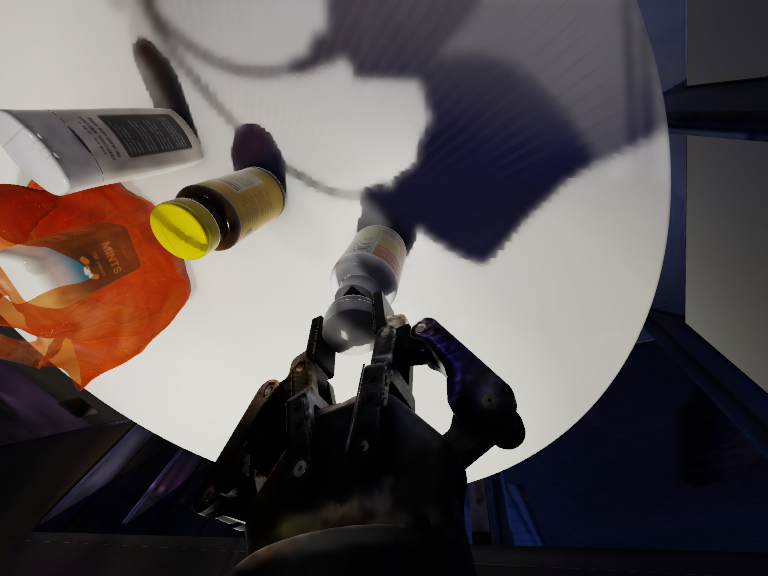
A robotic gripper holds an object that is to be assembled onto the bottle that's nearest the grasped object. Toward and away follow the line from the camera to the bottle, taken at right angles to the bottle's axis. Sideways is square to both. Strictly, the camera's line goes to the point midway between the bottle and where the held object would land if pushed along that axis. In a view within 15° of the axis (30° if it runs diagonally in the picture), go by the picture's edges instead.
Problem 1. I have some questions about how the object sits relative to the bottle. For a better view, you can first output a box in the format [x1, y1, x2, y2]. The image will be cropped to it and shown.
[300, 230, 420, 350]
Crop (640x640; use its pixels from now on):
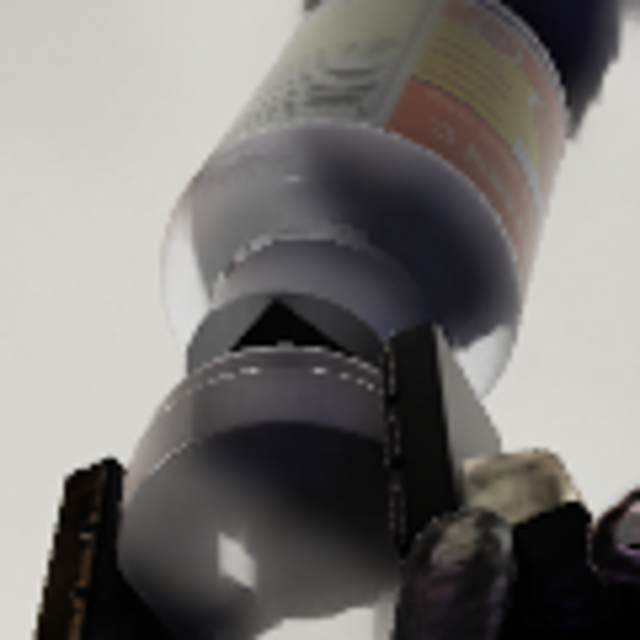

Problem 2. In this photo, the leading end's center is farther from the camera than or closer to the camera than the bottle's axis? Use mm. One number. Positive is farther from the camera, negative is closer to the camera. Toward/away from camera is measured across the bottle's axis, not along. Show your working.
Leading end at (286,464), bottle at (295,389)
Gap along the axis ≈ 19.5 mm
Pushed straight on, it lands at (323,377)
Its miss has a component of 22.4 px closer to the camera
Scale that way ≈ 5.75 px/mm
Offset = 22.4 / 5.75 = 3.9 mm
So: -3.9

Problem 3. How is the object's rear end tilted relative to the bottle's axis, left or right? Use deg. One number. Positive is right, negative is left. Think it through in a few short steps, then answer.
Leading end at (286,464)
10 mm back along its center line: (285,515)
If it were straight, that would be at (264,514)
The difference has a component of 20.1 px right
At about 8.27 px/mm, that's 20.1 / 8.27 = 2.4 mm
Its rear end leans asin(2.4 / 10) = 14° that way, so its leading end points left
So: 14

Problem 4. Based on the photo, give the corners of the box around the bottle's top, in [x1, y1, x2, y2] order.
[183, 290, 408, 481]

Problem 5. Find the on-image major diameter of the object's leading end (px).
287

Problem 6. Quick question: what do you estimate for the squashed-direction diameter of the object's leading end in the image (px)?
224

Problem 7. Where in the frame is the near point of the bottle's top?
(333,302)

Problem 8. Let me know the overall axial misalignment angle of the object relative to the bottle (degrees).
15
